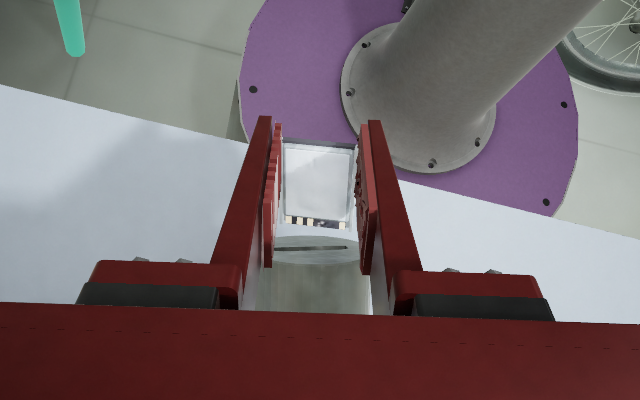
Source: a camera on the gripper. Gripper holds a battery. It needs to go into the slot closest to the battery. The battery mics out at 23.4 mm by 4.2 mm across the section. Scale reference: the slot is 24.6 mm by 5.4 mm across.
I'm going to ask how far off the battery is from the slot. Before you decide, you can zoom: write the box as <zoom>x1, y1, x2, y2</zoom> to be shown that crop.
<zoom>220, 90, 410, 280</zoom>
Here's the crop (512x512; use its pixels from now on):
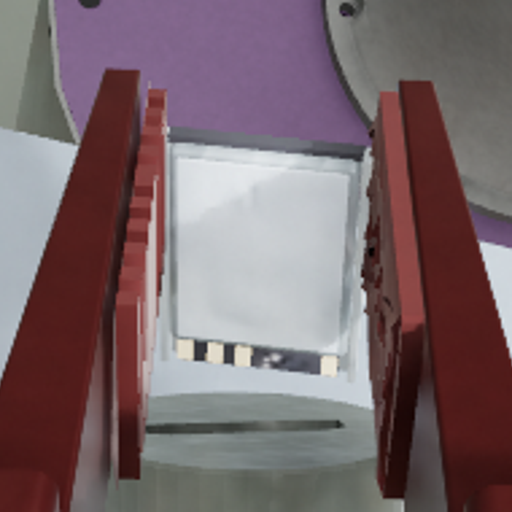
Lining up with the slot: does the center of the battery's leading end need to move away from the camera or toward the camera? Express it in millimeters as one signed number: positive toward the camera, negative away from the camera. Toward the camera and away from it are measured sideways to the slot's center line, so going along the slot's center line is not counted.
-0.3
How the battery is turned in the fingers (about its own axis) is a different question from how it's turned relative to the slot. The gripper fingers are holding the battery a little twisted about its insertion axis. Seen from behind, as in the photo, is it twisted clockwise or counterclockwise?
Clockwise
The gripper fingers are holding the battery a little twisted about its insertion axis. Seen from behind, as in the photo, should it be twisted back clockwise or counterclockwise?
Counterclockwise
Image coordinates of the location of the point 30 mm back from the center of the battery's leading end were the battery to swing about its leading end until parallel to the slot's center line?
[264, 114]
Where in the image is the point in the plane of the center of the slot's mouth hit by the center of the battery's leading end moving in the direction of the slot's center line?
[257, 427]
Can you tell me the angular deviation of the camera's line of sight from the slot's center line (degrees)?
76 degrees
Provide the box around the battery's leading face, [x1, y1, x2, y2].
[160, 347, 357, 385]
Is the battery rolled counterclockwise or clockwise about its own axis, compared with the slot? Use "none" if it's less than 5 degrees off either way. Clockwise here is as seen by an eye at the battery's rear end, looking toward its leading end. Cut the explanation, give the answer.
Clockwise
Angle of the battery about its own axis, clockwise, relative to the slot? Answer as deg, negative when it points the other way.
+21
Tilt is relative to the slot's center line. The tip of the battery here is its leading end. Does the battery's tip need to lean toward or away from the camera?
It needs to lean toward the camera.
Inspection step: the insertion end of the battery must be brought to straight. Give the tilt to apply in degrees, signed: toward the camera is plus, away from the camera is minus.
27°
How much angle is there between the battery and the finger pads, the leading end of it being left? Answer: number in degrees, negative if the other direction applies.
-1
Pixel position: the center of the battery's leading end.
[258, 366]
